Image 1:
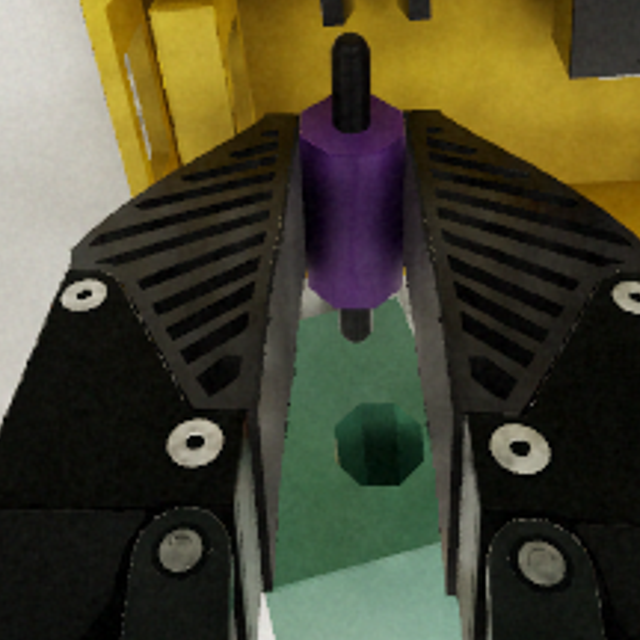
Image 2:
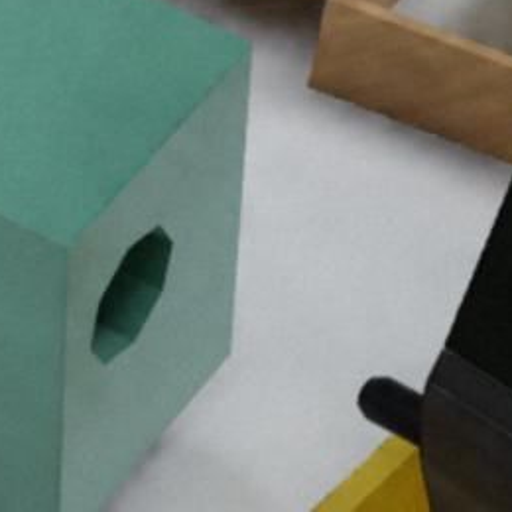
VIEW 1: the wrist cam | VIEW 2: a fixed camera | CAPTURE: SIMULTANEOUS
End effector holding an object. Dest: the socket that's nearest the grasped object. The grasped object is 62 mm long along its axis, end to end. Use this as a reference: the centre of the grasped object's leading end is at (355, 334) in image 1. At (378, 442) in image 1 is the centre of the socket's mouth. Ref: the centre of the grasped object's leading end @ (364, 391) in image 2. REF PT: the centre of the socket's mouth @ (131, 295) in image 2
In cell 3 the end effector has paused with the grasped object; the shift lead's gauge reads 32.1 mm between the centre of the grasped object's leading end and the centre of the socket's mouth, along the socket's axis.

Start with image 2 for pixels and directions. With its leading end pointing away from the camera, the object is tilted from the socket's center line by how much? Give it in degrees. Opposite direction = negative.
2
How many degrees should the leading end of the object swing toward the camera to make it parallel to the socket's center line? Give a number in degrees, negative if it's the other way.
2
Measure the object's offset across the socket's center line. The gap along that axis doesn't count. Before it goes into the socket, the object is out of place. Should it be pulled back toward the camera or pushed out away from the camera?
Pulled back
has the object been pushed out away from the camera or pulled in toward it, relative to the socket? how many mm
pushed out away from the camera, 2 mm
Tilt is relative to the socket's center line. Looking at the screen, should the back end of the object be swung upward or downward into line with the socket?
upward
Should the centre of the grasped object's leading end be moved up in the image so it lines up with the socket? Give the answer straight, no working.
no
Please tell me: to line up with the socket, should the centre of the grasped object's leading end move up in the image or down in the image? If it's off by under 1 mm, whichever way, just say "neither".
down
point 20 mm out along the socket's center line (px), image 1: (372, 376)
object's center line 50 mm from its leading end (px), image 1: (351, 106)
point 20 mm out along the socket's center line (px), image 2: (269, 361)
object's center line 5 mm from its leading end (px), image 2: (399, 409)
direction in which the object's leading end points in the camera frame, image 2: [-0.83, -0.42, 0.36]
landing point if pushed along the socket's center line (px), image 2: (142, 284)
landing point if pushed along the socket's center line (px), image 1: (366, 445)
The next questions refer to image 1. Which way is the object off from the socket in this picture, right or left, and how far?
Left, 2 mm
